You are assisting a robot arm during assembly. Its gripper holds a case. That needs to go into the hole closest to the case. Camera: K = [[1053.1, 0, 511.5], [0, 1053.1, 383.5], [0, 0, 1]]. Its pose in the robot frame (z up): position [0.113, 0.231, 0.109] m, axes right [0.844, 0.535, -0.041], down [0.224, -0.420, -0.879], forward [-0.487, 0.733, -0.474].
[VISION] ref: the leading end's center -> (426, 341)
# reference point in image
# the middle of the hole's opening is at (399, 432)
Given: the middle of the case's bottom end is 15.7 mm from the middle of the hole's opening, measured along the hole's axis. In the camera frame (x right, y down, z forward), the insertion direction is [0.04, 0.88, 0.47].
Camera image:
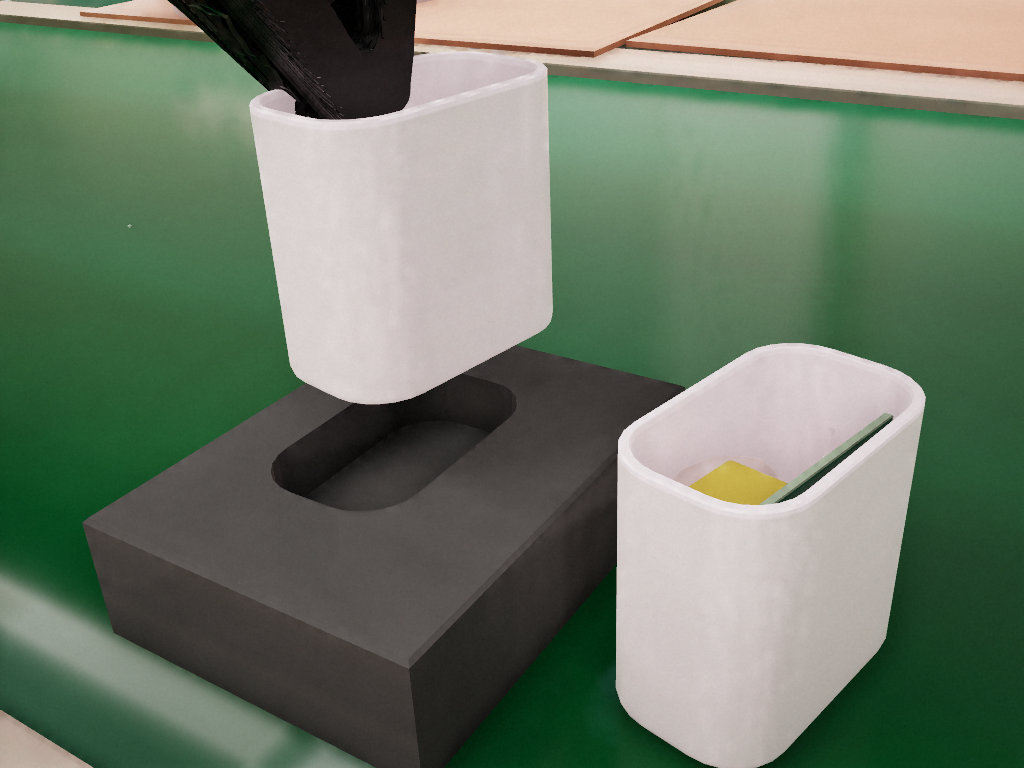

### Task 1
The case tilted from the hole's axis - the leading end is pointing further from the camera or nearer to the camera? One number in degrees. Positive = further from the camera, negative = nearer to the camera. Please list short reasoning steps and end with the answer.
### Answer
If it were straight, the case would be seen about 64° from end-on
It's seen about 64° from end-on
Its rear end leans 64 - 64 = 0°
Answer: 0

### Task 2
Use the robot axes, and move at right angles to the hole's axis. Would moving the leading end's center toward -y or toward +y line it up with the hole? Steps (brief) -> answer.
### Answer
Move to the right ≈ -5.9 mm, along [0.77, 0.64, 0.00]
Move further from the camera ≈ -1.9 mm, along [-0.64, 0.77, 0.00]
y: -5.9 × 0.64 + -1.9 × 0.77 = -5.2 mm
Answer: -y

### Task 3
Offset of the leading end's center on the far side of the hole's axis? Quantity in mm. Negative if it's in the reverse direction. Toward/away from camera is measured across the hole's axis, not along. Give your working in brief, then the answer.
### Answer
Leading end at (426, 341), hole at (399, 432)
Gap along the axis ≈ 15.7 mm
Pushed straight in, it lands at (434, 423)
Its miss has a component of 5.5 px further from the camera
Scale that way ≈ 2.96 px/mm
Offset = 5.5 / 2.96 = 1.9 mm
Answer: 1.9

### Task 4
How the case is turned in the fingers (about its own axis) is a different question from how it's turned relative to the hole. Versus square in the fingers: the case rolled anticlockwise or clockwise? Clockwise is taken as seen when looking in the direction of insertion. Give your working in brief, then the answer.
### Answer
Across its leading end, its midline runs from (319, 392) to (517, 297)
Square in the fingers, that would run from (334, 398) to (503, 293)
So it's rolled about 8° clockwise
Answer: clockwise

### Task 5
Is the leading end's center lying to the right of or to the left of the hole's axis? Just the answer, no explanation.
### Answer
right

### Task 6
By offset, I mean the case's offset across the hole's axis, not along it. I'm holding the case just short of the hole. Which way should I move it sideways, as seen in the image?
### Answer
Left.

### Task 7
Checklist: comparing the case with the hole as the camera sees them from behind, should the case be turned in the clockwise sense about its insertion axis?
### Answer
No

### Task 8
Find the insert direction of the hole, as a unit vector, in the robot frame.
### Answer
[0.00, 0.00, -1.00]

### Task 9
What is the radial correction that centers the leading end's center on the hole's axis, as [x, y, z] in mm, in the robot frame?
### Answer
[-3.4, -5.2, 0.0]

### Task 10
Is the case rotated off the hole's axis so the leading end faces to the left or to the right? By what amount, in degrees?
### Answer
0°
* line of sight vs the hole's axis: 60°
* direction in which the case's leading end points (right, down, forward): [0.04, 0.88, 0.48]
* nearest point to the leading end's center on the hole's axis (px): (391, 349)
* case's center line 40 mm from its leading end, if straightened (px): (405, 96)
